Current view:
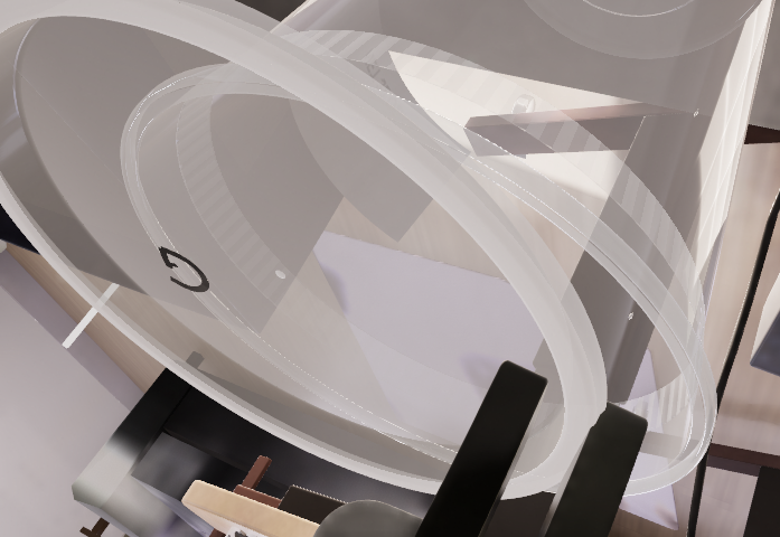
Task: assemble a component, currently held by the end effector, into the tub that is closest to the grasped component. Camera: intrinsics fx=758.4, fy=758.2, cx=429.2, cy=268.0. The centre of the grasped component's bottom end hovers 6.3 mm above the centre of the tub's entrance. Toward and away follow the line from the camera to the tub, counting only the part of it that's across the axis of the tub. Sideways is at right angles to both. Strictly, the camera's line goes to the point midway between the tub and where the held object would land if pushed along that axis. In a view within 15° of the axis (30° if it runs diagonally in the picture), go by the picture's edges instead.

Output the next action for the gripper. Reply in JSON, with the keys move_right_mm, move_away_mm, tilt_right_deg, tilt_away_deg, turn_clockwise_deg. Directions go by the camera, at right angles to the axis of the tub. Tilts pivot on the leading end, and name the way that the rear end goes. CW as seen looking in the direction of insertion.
{"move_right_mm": 21.9, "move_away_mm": 9.3, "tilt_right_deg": 0, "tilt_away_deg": 3, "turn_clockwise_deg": 0}
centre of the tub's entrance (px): (391, 329)
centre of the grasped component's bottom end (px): (282, 272)
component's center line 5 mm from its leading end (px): (265, 293)
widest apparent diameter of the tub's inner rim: 622 px
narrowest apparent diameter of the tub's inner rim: 267 px
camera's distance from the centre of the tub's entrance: 14.3 cm
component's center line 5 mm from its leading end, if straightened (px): (265, 294)
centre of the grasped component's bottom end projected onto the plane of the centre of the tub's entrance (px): (301, 245)
